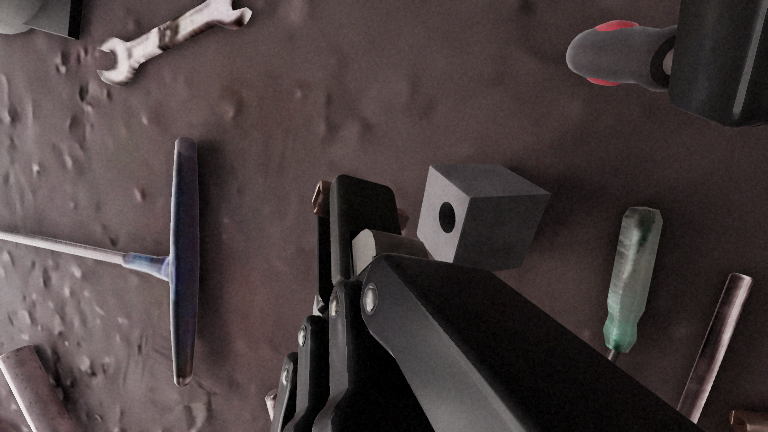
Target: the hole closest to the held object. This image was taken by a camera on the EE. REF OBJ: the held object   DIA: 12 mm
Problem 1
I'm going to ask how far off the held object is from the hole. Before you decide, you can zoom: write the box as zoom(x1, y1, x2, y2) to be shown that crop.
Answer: zoom(290, 140, 550, 400)
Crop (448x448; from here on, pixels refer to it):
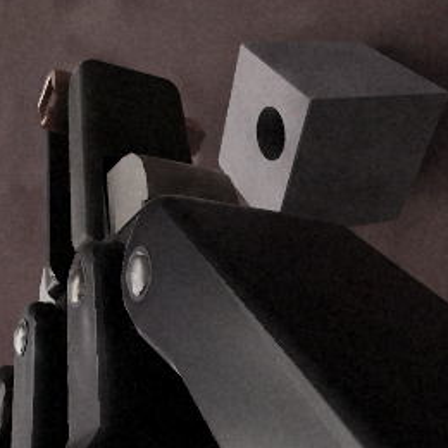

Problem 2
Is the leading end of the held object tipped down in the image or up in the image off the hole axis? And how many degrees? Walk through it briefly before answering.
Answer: Leading end at [197, 138]
30 mm back along its center line: [65, 103]
If it were straight, that would be at [58, 148]
The difference has a component of 44.6 px up in the image
At about 5.08 px/mm, that's 44.6 / 5.08 = 8.8 mm
Its rear end leans asin(8.8 / 30) = 17° that way, so its leading end points down in the image
=> 17° down

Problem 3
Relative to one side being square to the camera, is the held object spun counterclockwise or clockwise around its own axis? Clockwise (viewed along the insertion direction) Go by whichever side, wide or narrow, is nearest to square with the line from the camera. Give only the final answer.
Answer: Clockwise

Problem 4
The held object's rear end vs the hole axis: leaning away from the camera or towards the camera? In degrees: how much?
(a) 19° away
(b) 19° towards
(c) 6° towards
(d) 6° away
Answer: c

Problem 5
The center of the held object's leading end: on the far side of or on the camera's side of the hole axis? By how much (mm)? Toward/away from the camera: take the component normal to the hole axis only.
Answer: 5.4 mm to the camera's side

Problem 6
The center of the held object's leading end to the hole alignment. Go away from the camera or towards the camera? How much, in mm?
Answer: 5.4 mm away
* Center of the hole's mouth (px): [270, 133]
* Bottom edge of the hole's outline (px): [272, 161]
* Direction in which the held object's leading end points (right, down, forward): [0.88, 0.24, 0.41]
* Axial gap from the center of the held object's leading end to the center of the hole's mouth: 21.4 mm
